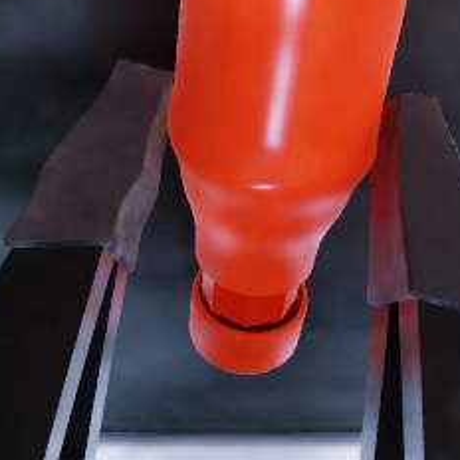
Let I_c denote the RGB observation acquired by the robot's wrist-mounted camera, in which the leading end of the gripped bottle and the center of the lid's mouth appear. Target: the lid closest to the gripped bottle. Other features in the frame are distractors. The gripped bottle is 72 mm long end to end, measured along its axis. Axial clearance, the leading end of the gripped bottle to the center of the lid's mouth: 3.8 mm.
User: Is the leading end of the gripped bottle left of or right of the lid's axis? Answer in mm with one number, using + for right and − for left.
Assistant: -0.3

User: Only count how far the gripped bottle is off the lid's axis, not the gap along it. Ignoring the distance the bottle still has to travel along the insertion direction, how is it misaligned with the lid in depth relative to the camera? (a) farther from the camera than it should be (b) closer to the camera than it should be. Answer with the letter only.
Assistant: b

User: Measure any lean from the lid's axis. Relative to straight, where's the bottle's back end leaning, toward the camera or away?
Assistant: It's leaning away from the camera.

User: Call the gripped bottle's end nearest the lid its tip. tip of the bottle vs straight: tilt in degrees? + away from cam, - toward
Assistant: -3°
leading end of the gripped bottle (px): (249, 291)
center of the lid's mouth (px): (250, 290)
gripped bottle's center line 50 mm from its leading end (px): (289, 20)
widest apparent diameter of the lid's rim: 99 px
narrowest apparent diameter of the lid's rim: 75 px
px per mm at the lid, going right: 5.8
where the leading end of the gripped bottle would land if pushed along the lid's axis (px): (246, 305)
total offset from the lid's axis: 3.6 mm
